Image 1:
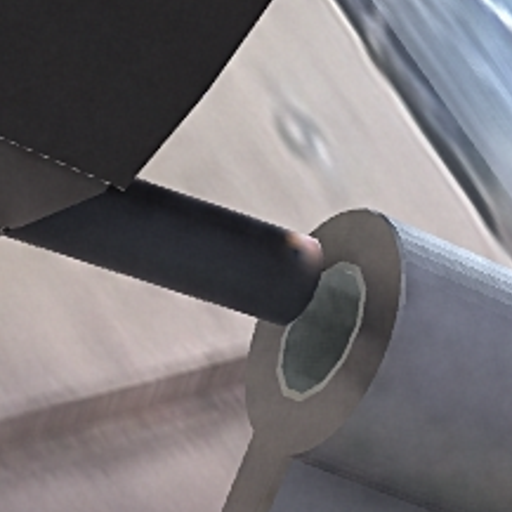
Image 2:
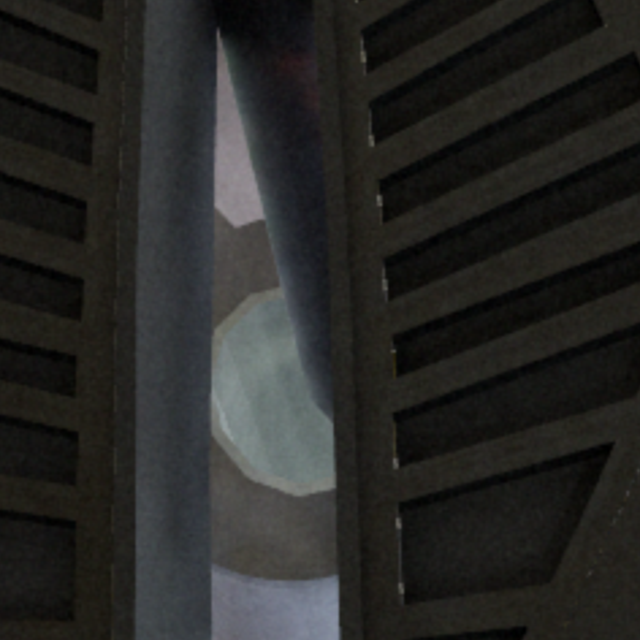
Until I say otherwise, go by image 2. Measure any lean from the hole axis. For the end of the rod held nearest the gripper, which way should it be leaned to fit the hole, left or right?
left
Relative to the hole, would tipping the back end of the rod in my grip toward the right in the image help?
No
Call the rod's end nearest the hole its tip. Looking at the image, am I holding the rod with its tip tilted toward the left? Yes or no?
Yes
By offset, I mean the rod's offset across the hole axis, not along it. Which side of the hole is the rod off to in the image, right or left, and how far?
Right, 6 mm
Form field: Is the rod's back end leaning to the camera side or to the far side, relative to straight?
The back end leans 5° to the far side.
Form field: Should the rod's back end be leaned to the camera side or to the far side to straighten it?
The back end should be leaned 5° to the camera side.
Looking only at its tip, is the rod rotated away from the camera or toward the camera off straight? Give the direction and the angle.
Toward the camera, 5°
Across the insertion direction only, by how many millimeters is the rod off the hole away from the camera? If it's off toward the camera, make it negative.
-2 mm
